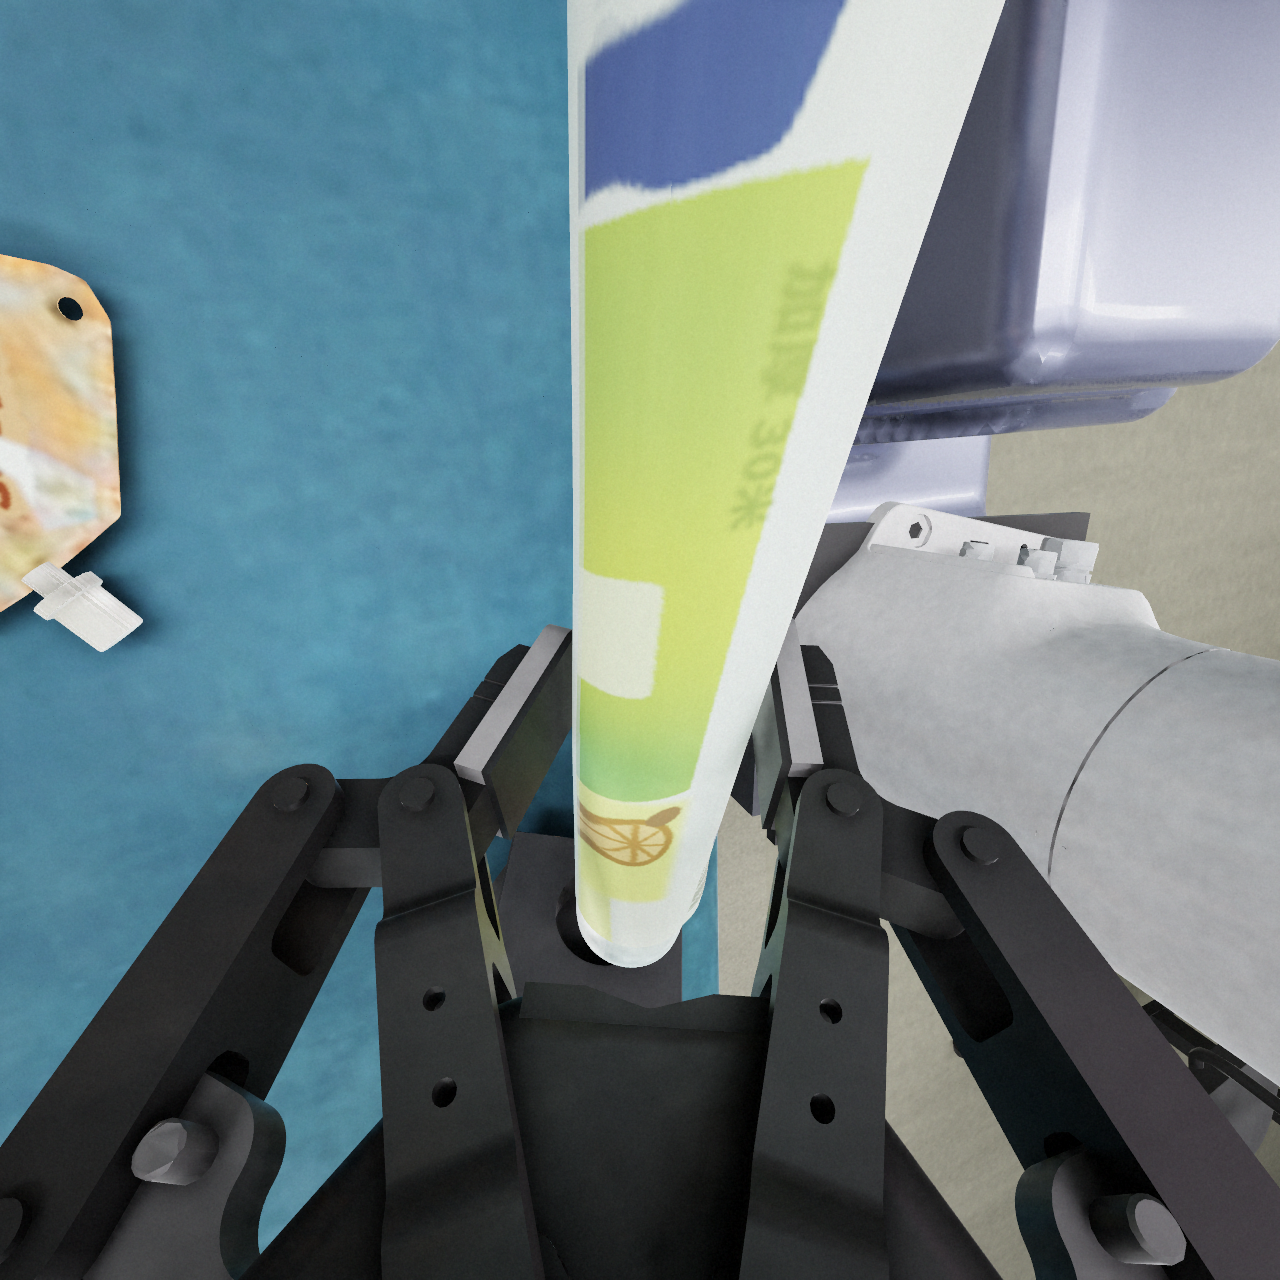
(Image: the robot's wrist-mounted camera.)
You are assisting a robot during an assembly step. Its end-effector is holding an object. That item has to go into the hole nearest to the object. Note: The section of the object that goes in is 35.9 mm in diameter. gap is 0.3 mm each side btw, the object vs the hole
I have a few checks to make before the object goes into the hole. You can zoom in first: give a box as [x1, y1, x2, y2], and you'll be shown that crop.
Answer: [410, 570, 1000, 1160]
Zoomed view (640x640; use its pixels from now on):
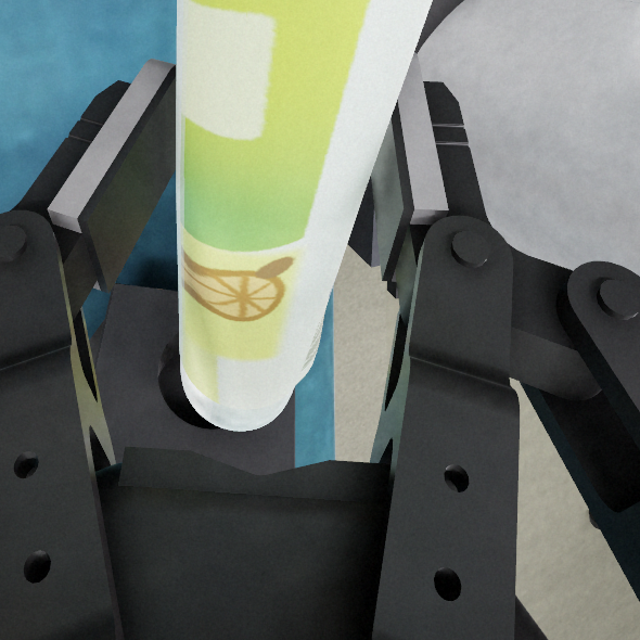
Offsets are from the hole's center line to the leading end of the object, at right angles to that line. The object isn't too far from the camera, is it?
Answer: No, it isn't.
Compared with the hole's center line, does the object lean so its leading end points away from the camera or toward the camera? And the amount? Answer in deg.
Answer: away, 3.4°
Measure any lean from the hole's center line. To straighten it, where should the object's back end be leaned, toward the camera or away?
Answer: It should be leaned away from the camera.
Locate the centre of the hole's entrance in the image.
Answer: (210, 372)
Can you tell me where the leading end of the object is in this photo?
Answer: (238, 371)
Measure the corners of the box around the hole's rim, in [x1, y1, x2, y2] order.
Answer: [158, 322, 261, 428]
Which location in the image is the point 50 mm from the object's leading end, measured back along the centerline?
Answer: (250, 296)
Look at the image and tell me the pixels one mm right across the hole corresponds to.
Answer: 2.9
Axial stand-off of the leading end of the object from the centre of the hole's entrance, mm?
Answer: 26.7 mm
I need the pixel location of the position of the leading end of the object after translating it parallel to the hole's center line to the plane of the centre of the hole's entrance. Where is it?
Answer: (226, 403)
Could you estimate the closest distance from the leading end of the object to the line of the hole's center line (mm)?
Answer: 11.6 mm
